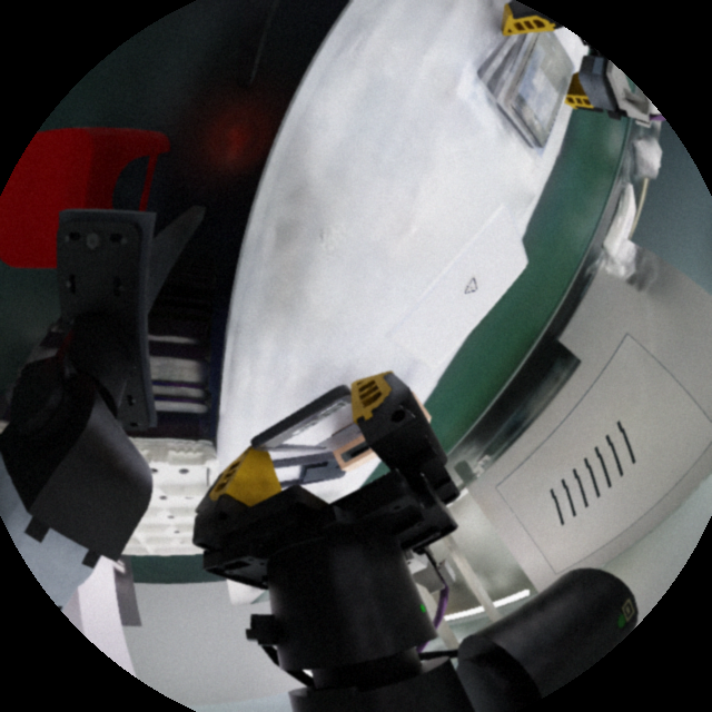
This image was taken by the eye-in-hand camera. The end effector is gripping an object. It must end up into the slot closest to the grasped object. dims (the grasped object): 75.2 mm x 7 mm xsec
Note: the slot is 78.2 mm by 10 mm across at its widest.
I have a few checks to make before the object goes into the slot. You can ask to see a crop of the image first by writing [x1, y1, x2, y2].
[280, 330, 450, 500]
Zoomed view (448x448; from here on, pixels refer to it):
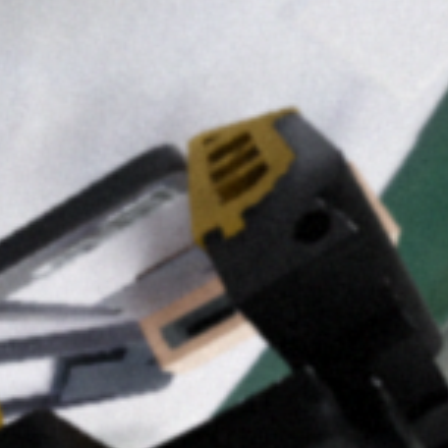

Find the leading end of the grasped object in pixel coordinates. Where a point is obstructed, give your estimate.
(205, 274)

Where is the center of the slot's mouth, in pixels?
(255, 288)

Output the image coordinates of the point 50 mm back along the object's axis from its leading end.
(173, 268)

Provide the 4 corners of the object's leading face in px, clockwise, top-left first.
(136, 305), (269, 227), (277, 241), (143, 319)

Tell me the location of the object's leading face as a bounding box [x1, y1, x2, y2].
[136, 227, 277, 319]

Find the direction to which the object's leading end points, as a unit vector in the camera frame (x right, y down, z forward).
[0.25, 0.33, 0.91]

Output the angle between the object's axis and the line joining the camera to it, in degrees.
14 deg

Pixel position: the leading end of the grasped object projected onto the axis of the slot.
(253, 286)

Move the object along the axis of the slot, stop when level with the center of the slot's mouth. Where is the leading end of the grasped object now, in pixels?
(208, 277)

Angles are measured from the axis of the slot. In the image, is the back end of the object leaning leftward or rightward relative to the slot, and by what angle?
Leftward, 3°

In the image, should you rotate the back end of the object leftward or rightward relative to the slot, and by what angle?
Rightward, 3°

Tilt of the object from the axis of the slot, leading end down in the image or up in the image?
Up

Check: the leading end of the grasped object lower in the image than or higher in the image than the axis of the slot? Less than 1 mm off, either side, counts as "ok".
Higher
